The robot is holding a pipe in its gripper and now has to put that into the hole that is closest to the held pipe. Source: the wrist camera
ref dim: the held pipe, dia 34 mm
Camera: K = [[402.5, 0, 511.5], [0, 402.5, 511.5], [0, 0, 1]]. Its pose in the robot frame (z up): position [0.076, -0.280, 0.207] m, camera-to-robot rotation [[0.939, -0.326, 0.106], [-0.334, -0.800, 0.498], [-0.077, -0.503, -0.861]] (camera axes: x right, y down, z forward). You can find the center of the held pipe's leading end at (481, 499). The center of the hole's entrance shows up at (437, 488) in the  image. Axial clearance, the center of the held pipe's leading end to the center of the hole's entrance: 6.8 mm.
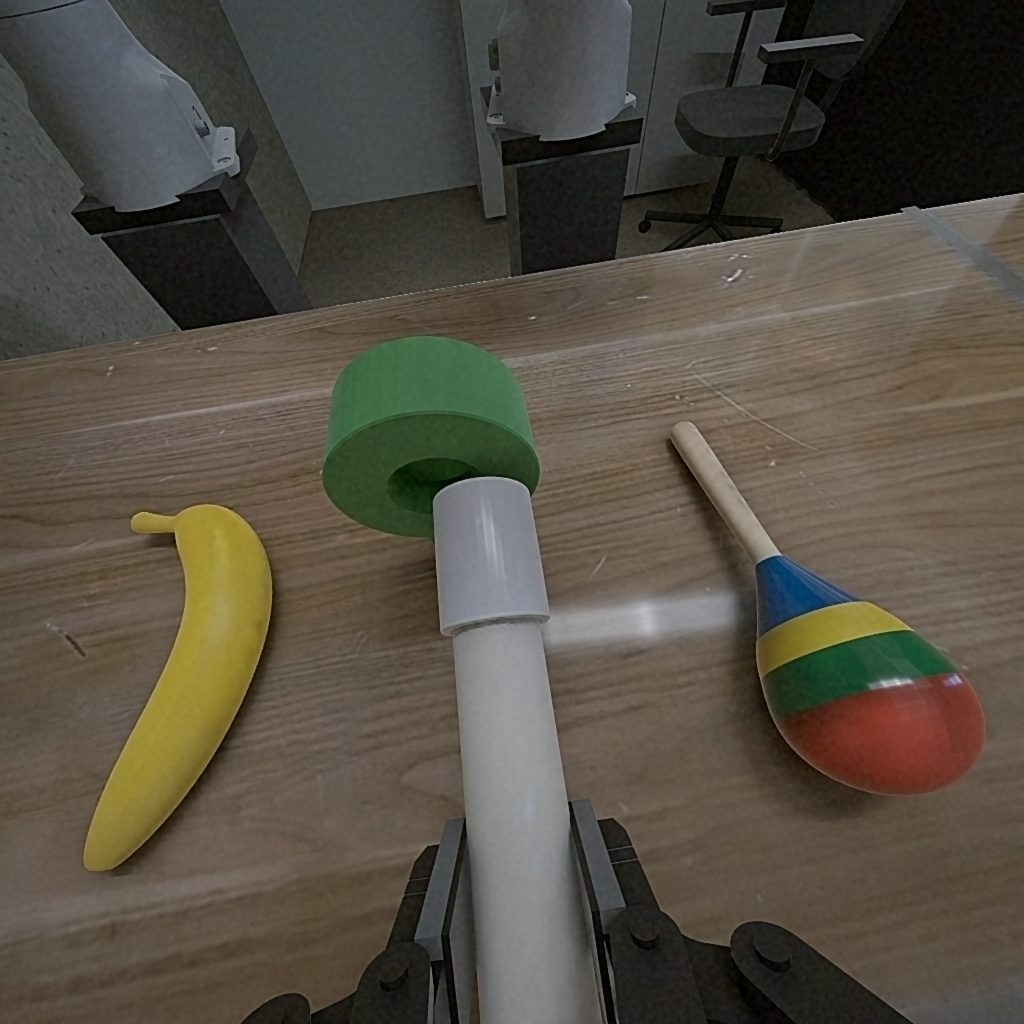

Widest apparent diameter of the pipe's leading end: 97 px
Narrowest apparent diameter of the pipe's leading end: 42 px
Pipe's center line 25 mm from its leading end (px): (489, 568)
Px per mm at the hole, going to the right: 2.8
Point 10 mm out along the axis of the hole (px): (438, 512)
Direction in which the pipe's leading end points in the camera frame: [-0.13, -0.91, 0.40]
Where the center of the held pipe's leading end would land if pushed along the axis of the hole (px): (479, 484)
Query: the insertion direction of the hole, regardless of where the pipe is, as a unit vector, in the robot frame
[0.19, 0.98, 0.00]
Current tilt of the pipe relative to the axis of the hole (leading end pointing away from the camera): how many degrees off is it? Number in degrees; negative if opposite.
-7
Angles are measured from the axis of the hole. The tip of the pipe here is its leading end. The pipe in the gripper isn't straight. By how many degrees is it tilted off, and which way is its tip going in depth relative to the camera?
7°, tip toward the camera
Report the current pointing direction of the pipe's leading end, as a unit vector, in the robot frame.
[0.21, 0.97, 0.12]
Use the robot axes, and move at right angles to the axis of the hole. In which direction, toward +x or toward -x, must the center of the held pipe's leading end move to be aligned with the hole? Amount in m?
0.0149 m -x
